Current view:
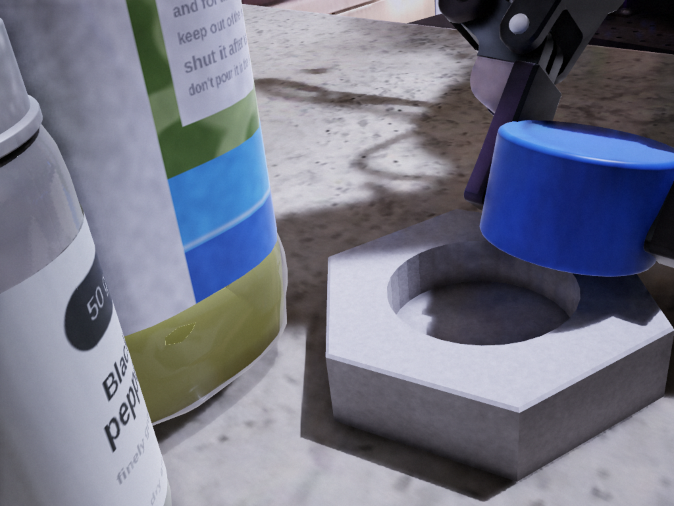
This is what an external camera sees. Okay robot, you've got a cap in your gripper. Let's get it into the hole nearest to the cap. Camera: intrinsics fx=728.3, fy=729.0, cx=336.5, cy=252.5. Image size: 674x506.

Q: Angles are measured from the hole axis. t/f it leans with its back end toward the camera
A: false
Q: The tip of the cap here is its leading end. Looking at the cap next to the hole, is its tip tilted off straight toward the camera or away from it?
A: Its tip is tilted off toward the camera.
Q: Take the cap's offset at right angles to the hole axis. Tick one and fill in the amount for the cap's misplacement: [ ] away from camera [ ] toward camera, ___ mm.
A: Away from camera, 10 mm
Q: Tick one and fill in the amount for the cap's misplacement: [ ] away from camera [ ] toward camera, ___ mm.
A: Away from camera, 10 mm
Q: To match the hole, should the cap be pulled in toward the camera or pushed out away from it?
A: Pulled in
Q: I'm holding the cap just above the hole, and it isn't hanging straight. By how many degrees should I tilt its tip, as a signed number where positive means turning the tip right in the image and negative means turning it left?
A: 9°
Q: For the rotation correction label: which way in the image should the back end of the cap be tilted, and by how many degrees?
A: Left, 9°
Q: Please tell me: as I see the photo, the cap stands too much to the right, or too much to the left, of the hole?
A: Too much to the right
